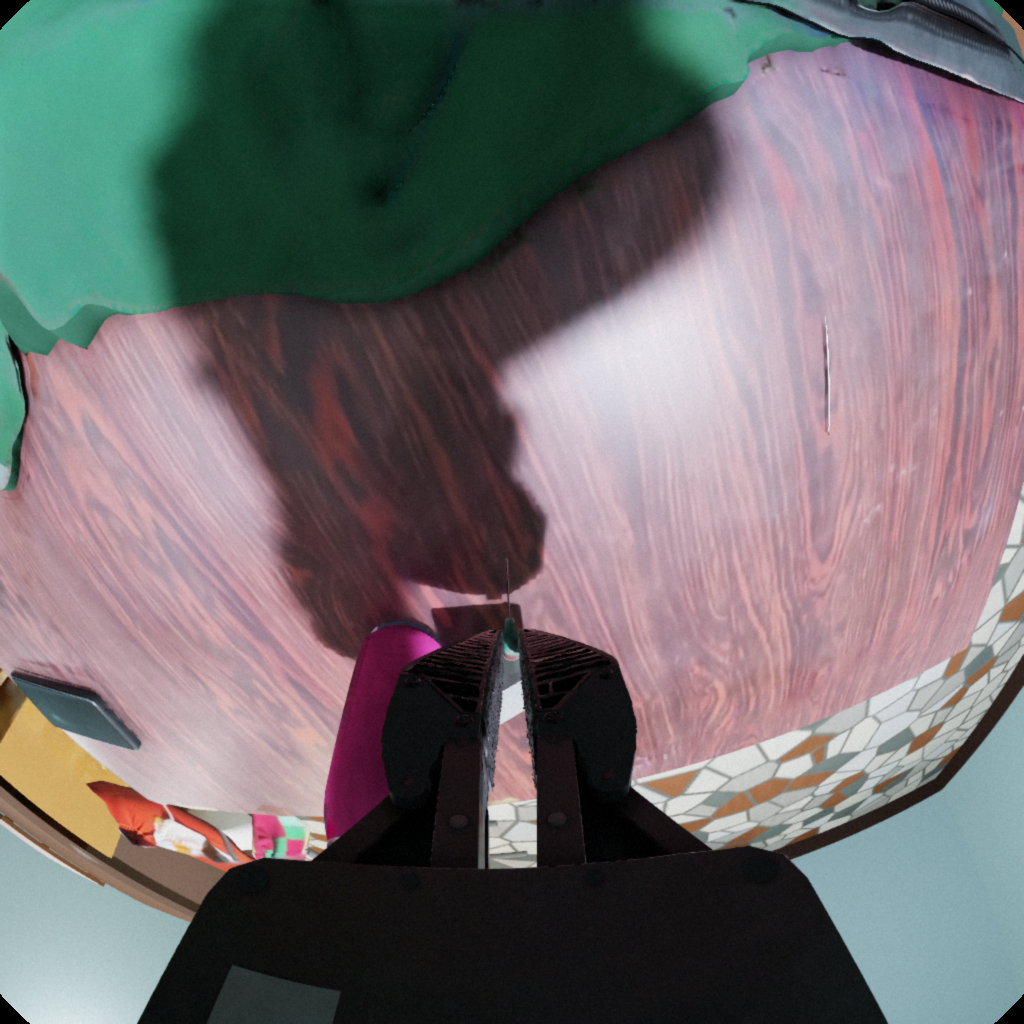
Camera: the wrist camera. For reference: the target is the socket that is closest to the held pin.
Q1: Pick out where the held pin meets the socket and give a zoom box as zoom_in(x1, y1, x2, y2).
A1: zoom_in(450, 590, 550, 690)
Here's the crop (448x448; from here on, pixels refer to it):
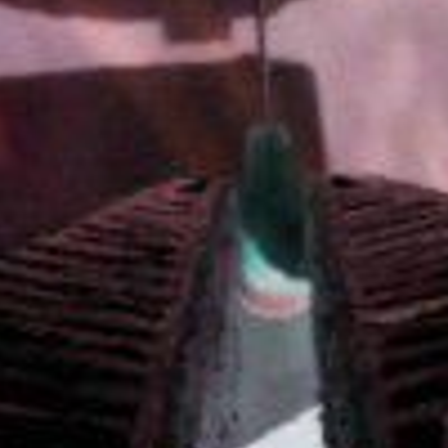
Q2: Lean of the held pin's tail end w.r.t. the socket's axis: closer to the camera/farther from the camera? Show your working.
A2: If it were straight, the held pin would be seen about 27° from end-on
It's seen about 39° from end-on
Its tail end leans 39 - 27 = 12° farther from the camera, so its leading end points closer to the camera
So: Farther
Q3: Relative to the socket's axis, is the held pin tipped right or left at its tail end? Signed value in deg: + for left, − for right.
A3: -2
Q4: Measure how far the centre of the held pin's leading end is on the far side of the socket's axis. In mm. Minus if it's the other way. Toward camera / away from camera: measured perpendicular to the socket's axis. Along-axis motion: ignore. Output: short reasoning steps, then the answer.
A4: Leading end at [277, 287], socket at [271, 331]
Gap along the axis ≈ 2.9 mm
Pushed straight in, it lands at [279, 301]
Its miss has a component of 28.5 px farther from the camera
Scale that way ≈ 10.12 px/mm
Offset = 28.5 / 10.12 = 2.8 mm
So: +2.8
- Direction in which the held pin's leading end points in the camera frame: [0.04, 0.82, 0.57]
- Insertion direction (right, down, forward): [0.05, 0.69, 0.73]
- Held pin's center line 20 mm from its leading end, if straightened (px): [264, 175]
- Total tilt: 12°
